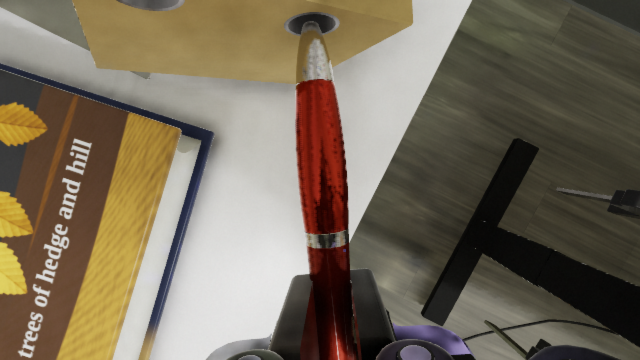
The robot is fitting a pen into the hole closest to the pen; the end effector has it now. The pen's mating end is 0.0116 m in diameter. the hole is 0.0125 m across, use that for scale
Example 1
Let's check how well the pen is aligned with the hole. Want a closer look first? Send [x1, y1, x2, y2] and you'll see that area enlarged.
[140, 0, 410, 270]
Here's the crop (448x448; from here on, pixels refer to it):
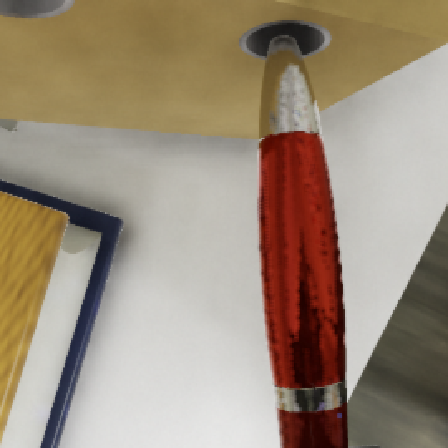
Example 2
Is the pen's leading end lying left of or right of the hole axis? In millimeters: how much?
0 mm
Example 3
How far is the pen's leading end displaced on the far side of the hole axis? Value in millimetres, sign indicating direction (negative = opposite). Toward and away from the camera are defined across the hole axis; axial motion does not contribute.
-2
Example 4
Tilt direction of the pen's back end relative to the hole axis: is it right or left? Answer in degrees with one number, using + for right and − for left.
+1
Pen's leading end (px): [282, 39]
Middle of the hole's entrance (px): [285, 42]
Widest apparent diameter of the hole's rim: 79 px
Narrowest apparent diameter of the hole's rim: 35 px
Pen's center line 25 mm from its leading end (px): [295, 204]
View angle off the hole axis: 67°
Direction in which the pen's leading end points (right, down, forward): [-0.08, -0.99, -0.08]
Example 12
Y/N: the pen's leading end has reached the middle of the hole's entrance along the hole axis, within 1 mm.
Yes
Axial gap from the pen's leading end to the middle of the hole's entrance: 1 mm
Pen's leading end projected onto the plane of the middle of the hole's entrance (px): [282, 35]
